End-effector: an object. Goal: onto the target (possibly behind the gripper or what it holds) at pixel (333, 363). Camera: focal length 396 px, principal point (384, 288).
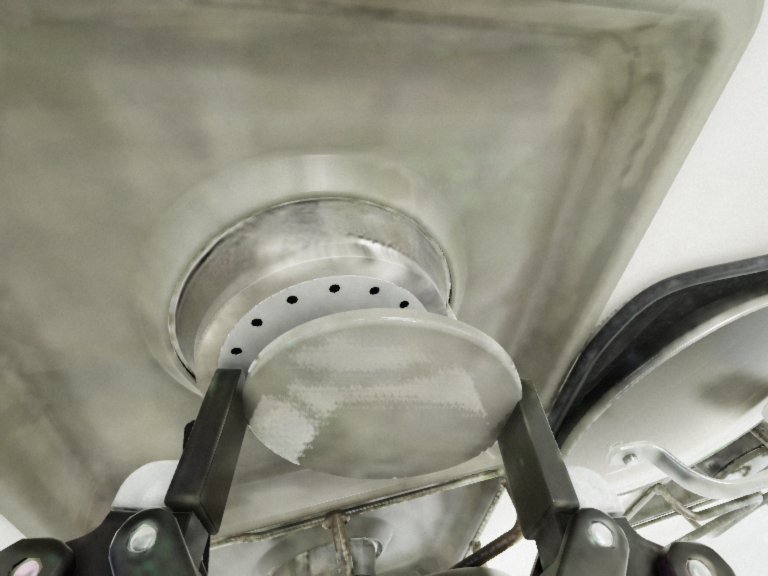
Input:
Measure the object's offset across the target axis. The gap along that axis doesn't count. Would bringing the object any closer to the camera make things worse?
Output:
No
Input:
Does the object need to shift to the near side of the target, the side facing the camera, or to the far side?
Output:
near
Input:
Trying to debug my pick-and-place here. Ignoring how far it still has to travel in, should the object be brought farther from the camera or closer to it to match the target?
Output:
Closer
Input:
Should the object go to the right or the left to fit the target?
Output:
It should go to the left.
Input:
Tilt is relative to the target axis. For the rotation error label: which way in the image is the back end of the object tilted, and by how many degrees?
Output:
Left, 15°
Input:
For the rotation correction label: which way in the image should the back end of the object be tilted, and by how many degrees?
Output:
Right, 15°
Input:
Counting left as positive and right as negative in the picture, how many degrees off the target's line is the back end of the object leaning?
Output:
15°
